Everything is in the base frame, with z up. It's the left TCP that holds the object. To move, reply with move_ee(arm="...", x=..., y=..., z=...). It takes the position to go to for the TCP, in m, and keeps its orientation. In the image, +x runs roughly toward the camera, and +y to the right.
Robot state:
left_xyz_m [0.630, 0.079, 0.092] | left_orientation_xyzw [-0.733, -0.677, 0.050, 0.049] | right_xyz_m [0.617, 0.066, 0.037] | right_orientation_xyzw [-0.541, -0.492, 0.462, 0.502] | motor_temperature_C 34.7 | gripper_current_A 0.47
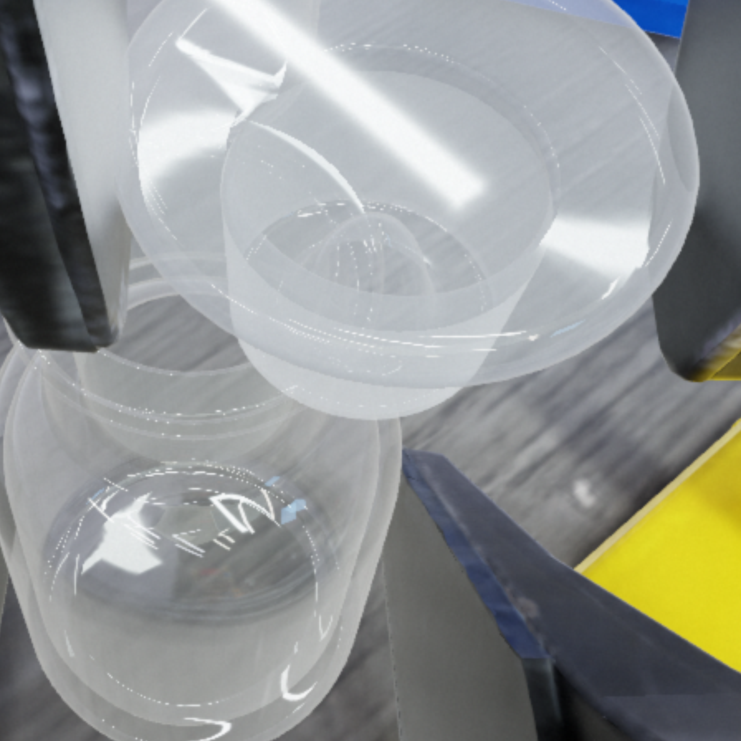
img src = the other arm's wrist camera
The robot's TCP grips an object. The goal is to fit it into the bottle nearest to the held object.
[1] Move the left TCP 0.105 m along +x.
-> move_ee(arm="left", x=0.735, y=0.079, z=0.092)
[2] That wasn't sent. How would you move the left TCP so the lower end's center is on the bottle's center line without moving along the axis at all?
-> move_ee(arm="left", x=0.623, y=0.065, z=0.092)
